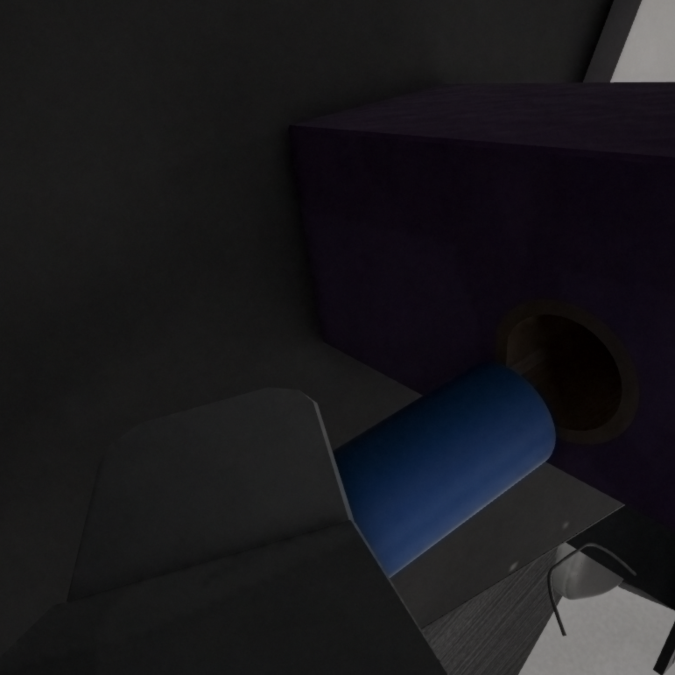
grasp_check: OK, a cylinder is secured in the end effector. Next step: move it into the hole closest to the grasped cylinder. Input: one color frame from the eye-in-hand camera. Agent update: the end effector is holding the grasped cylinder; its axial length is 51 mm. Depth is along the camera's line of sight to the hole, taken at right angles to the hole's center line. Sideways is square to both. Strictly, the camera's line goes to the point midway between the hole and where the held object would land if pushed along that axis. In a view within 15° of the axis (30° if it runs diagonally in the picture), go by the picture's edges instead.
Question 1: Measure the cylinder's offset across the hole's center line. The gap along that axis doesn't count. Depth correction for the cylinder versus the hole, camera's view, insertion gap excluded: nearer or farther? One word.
nearer

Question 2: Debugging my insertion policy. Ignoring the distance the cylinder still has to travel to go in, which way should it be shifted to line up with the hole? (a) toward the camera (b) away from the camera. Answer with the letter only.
a

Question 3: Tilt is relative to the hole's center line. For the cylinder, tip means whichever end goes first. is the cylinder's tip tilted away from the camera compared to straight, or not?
no

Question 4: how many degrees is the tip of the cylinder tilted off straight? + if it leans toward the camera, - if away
+5°
